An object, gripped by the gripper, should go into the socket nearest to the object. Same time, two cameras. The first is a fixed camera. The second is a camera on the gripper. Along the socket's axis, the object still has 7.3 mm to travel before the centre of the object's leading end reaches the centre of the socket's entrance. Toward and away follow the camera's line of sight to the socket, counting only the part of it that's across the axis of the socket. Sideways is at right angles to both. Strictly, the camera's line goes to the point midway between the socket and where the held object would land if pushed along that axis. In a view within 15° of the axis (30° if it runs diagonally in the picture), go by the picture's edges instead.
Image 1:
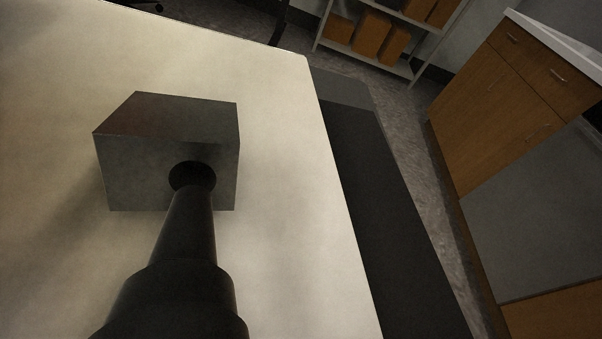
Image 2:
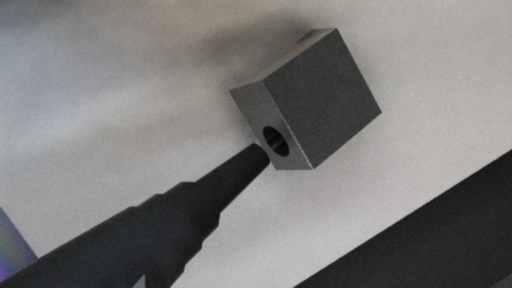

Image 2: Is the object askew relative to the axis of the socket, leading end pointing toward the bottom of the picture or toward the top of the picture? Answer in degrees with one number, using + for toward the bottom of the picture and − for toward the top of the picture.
-1.2
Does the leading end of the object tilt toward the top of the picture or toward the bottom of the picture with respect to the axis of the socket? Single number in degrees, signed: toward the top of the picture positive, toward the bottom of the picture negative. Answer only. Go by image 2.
1.2
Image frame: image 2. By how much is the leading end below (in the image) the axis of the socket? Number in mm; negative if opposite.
0.2
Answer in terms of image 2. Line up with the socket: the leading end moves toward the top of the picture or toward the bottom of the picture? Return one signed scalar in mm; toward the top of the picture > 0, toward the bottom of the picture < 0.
0.2
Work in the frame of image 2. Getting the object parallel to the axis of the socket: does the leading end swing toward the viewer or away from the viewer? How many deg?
0.0 deg
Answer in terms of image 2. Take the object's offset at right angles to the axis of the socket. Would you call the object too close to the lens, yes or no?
No
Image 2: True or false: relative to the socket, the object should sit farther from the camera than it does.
False
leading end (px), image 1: (192, 199)
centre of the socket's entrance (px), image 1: (193, 179)
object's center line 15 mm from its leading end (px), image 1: (187, 238)
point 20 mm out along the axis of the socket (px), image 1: (184, 226)
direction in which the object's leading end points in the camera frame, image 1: [-0.26, -0.53, 0.81]
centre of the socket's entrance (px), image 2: (275, 141)
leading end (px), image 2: (260, 154)
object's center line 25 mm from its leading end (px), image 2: (208, 195)
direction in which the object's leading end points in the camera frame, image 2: [0.71, -0.56, 0.42]
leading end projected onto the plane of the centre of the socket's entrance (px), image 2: (274, 143)
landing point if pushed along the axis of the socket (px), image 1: (195, 184)
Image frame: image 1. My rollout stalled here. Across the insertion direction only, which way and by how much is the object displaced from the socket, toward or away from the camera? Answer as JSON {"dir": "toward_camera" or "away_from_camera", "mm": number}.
{"dir": "away_from_camera", "mm": 1.5}
